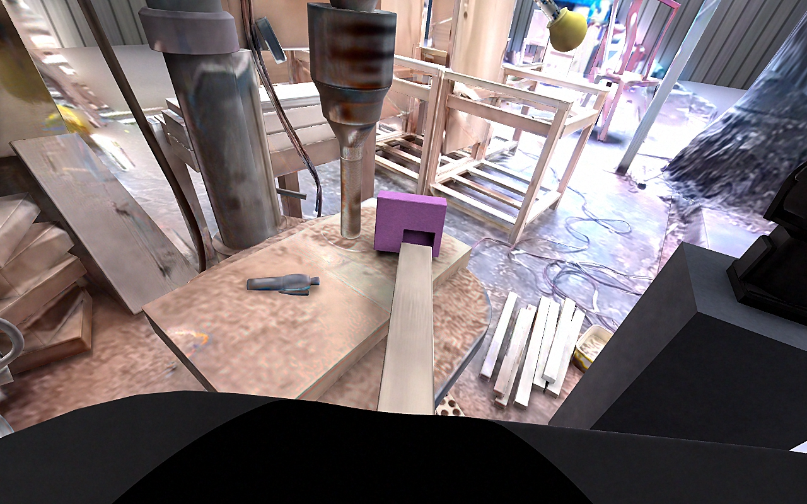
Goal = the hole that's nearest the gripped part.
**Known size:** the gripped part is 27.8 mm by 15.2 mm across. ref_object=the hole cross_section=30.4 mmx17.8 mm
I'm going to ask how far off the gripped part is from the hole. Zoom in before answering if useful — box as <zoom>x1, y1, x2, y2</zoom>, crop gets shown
<zoom>350, 190, 490, 330</zoom>
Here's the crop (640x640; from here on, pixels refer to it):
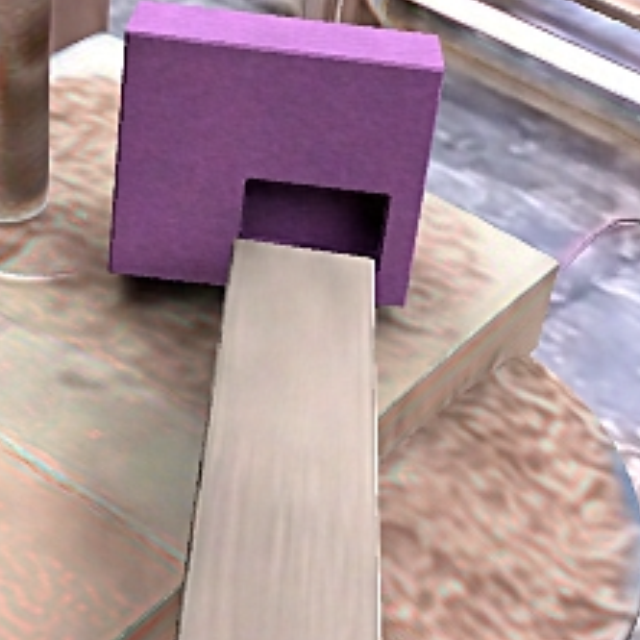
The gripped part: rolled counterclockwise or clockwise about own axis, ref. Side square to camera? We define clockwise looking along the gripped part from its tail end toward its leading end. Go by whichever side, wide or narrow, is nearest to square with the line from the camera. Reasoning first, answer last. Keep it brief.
Across its leading end, its midline runs from (228, 269) to (367, 290)
Square to the camera, that would run from (227, 275) to (368, 284)
So it's rolled about 6° clockwise
So: Clockwise
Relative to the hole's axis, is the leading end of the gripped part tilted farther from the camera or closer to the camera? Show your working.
If it were straight, the gripped part would be seen about 25° from end-on
It's seen about 31° from end-on
Its tail end leans 31 - 25 = 6° farther from the camera, so its leading end points closer to the camera
So: Closer
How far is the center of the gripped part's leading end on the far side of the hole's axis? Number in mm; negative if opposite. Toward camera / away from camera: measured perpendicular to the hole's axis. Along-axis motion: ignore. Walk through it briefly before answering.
Leading end at (298, 280), hole at (312, 225)
Gap along the axis ≈ 21.3 mm
Pushed straight in, it lands at (300, 237)
Its miss has a component of 12.3 px farther from the camera
Scale that way ≈ 4.4 px/mm
Offset = 12.3 / 4.4 = 2.8 mm
So: 2.8
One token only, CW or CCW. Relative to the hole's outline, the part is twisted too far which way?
CW
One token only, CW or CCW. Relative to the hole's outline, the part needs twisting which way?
CCW
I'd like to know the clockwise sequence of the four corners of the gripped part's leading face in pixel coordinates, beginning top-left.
(233, 236), (374, 257), (361, 322), (223, 302)
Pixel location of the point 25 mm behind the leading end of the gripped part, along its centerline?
(293, 349)
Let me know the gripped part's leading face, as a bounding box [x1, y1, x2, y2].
[223, 236, 374, 322]
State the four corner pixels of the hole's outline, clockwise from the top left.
(244, 177), (391, 194), (379, 272), (236, 255)
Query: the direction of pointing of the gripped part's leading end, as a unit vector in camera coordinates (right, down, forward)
[0.06, -0.51, 0.86]
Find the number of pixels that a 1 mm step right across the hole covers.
4.8
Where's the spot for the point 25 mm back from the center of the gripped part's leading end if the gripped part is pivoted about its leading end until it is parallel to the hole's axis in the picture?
(294, 337)
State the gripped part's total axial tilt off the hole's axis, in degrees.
6
